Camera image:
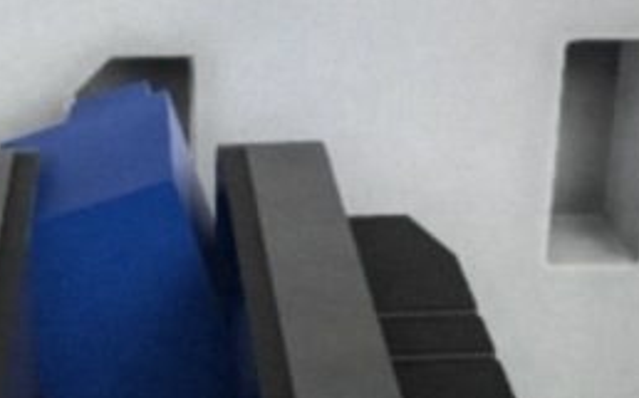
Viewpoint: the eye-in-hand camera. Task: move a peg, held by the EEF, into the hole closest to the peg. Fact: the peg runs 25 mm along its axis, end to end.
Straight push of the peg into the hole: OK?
Yes. It's lined up and straight, so guide it straight in.
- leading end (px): (131, 190)
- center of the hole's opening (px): (131, 167)
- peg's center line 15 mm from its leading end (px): (132, 279)
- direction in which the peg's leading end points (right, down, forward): [0.03, -0.36, 0.93]
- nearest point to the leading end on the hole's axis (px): (130, 192)
